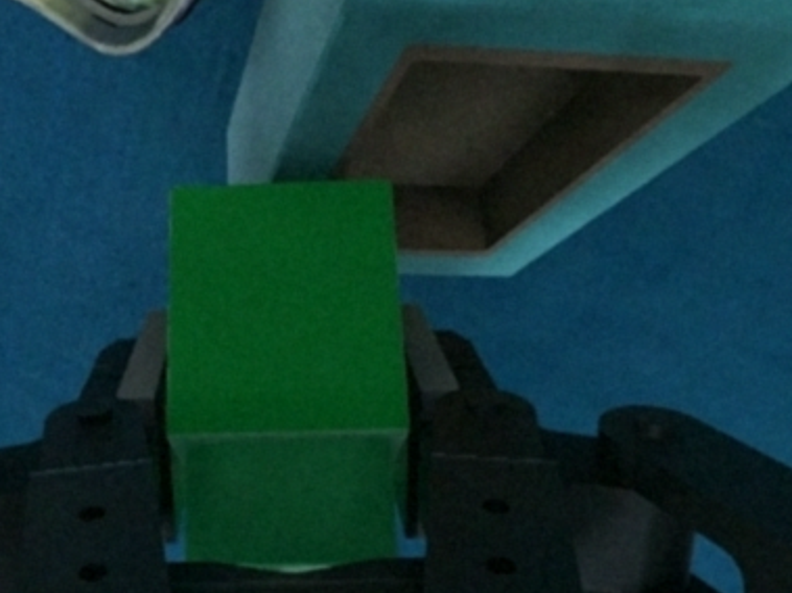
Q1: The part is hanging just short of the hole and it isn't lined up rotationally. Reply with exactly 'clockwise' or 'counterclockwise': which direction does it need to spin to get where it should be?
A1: clockwise
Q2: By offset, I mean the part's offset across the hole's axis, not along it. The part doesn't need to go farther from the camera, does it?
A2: No, it doesn't.
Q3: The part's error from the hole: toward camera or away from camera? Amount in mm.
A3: Away from camera, 21 mm.
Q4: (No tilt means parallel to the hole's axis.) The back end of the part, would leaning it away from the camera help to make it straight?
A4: Yes
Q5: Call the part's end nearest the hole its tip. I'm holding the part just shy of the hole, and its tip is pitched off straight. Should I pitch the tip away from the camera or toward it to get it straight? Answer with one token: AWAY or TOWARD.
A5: TOWARD
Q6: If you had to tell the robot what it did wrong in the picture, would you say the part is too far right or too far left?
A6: I'd say it's too far left.
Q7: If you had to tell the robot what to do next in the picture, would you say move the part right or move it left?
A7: I'd say move it right.
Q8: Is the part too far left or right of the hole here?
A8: left
